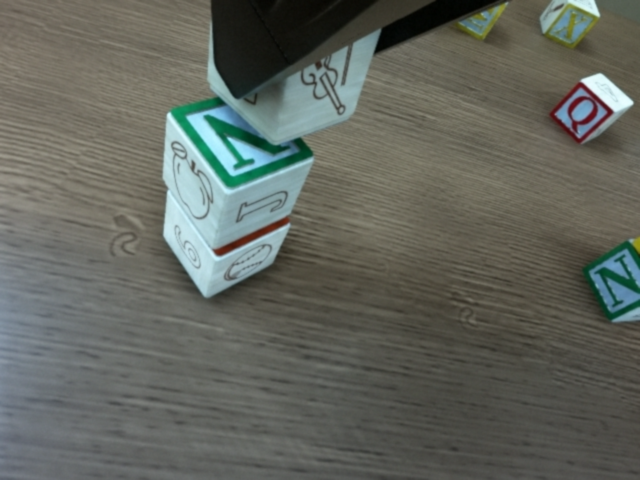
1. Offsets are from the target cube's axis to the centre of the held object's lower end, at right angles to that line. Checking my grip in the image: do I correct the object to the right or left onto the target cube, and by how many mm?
Left, 7.2 mm

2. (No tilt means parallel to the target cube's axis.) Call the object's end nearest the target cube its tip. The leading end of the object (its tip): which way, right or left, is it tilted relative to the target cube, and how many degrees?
Right, 6°

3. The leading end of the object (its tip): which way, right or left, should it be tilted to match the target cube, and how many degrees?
Left, 6°

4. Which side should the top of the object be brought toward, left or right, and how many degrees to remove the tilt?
Right, 6°

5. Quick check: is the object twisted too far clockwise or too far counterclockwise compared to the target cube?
counterclockwise

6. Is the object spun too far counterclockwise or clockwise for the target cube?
Counterclockwise

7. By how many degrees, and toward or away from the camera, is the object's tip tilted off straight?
7 degrees, toward the camera.

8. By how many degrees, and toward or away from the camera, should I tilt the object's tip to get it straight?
7 degrees, away from the camera.

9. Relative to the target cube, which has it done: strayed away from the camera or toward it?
away
